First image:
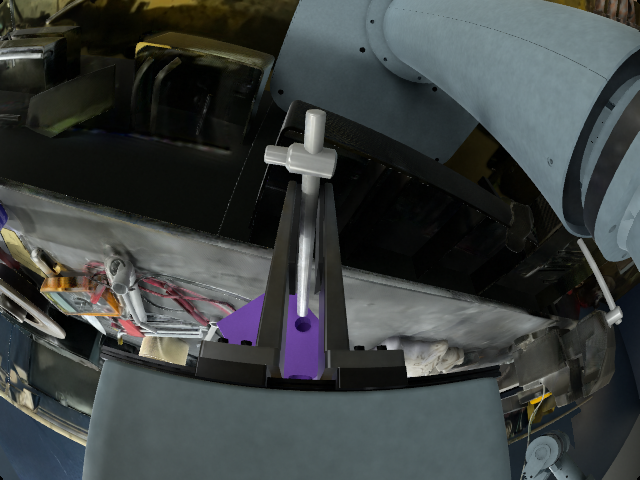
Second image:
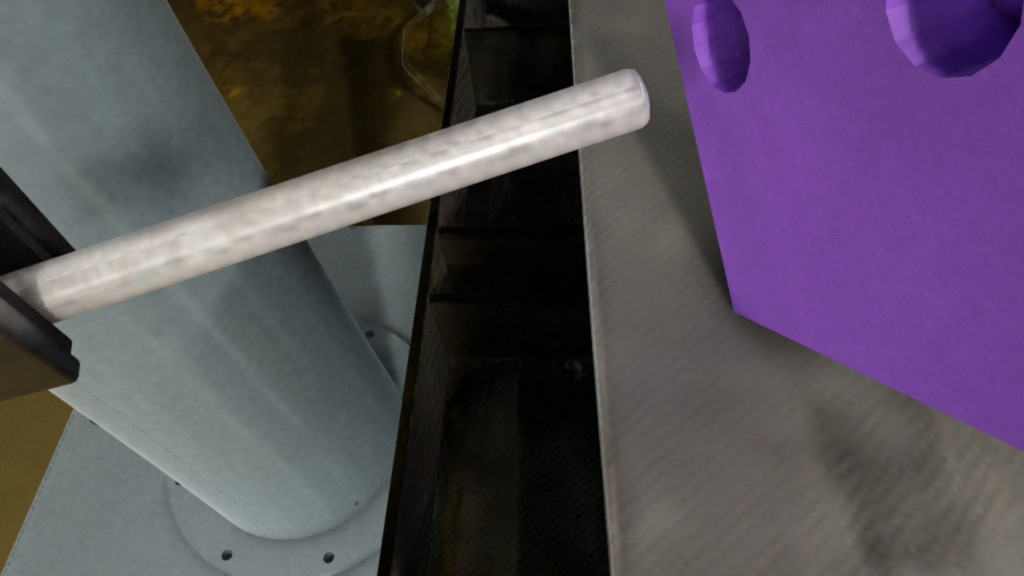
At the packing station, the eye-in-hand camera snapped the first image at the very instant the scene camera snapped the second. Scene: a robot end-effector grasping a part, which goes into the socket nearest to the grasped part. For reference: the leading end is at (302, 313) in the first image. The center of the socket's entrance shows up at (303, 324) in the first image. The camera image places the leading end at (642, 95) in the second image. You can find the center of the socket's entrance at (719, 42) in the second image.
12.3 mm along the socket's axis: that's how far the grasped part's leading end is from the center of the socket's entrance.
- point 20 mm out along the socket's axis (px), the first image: (300, 314)
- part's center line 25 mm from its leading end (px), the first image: (303, 296)
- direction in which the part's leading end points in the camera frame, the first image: [-0.09, 0.71, 0.70]
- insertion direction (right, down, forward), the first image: [0.04, 0.66, 0.75]
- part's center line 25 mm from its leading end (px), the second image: (485, 145)
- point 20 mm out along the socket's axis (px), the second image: (597, 85)
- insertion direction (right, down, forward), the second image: [0.92, -0.36, 0.15]
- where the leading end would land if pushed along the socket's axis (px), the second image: (712, 70)
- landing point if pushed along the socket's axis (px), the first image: (303, 319)
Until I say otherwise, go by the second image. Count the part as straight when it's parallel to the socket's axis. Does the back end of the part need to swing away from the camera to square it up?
No
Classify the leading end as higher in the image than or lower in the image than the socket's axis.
lower
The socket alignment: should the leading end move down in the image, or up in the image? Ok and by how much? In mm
3.5 mm up
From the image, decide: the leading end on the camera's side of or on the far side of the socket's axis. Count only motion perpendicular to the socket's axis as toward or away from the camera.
far side
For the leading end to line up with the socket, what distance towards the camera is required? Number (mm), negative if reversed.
3.7
